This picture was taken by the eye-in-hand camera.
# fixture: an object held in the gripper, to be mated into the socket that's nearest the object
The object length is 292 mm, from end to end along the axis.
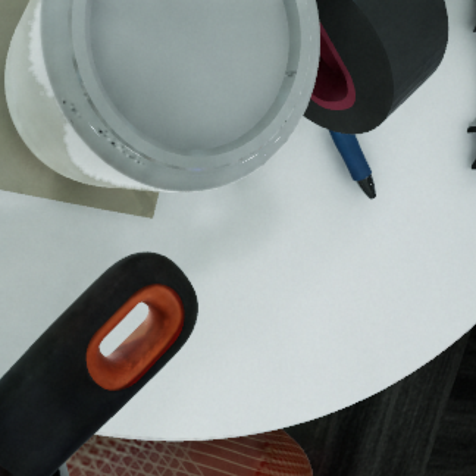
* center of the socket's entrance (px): [309, 58]
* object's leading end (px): [181, 271]
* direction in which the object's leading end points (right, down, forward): [0.73, -0.66, 0.17]
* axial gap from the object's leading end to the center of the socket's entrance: 90.8 mm
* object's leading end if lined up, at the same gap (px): [131, 220]
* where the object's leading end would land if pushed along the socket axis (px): [358, 104]
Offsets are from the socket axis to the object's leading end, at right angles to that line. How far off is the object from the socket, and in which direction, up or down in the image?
25.0 mm down
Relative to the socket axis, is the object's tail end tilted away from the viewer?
no
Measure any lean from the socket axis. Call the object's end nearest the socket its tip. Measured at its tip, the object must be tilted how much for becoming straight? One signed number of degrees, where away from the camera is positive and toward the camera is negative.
-3.0°
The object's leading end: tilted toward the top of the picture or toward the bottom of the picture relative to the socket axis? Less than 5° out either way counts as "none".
none
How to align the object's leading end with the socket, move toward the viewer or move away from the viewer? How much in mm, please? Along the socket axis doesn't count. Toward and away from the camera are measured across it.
3.5 mm away
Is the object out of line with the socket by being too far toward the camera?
Yes
